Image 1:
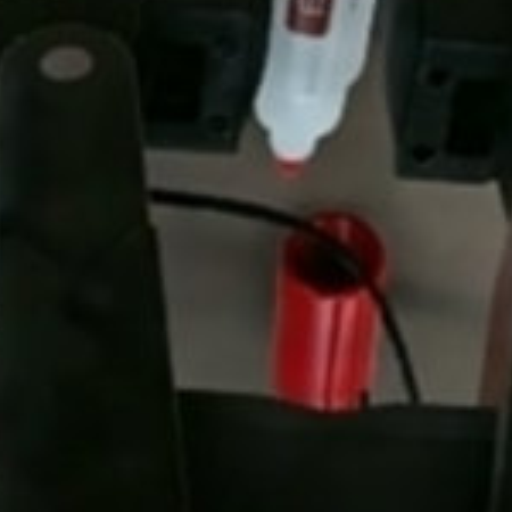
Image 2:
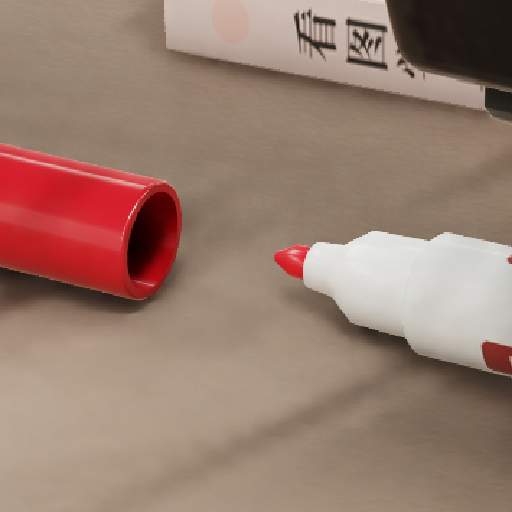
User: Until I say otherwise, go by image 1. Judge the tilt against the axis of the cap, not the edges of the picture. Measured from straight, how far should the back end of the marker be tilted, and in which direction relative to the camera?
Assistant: 2°, away from the camera
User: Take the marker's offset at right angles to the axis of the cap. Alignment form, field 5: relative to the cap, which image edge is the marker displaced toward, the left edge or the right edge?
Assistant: Left edge
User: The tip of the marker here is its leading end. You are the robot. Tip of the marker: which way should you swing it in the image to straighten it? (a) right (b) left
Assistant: a
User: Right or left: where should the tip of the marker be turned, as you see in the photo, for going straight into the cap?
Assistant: right
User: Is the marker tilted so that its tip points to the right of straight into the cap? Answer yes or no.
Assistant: no
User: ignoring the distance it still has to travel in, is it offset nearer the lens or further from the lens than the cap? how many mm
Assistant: further from the lens, 2 mm
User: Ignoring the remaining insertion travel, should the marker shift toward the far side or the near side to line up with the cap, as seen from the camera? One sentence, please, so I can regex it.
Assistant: It should shift toward the near side.
